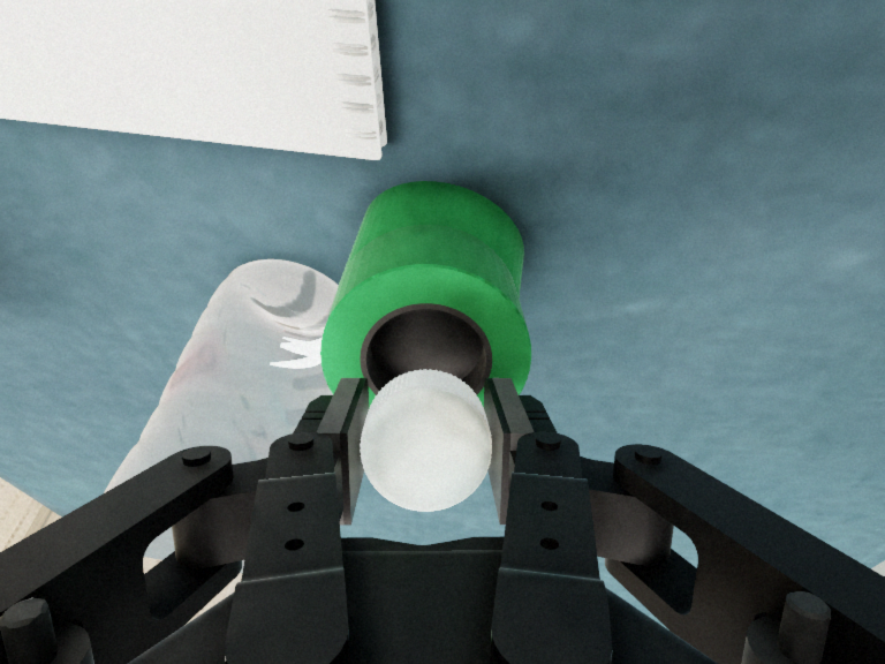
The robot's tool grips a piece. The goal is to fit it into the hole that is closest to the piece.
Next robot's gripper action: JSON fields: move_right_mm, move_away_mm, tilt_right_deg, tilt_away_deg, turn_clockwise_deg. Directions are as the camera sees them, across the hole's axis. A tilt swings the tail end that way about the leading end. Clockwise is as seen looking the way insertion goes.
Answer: {"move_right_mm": -0.4, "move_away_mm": -9.4, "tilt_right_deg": 0, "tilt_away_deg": 21, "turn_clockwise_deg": 0}
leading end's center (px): [426, 427]
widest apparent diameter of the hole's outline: 120 px
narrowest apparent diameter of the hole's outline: 100 px
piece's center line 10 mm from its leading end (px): [426, 440]
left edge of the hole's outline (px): [366, 361]
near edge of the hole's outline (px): [427, 309]
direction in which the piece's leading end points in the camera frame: [-0.02, -0.15, 0.99]
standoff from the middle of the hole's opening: 18 mm
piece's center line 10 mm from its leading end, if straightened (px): [426, 453]
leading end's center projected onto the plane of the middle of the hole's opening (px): [427, 388]
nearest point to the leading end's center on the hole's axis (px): [425, 399]
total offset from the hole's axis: 9 mm
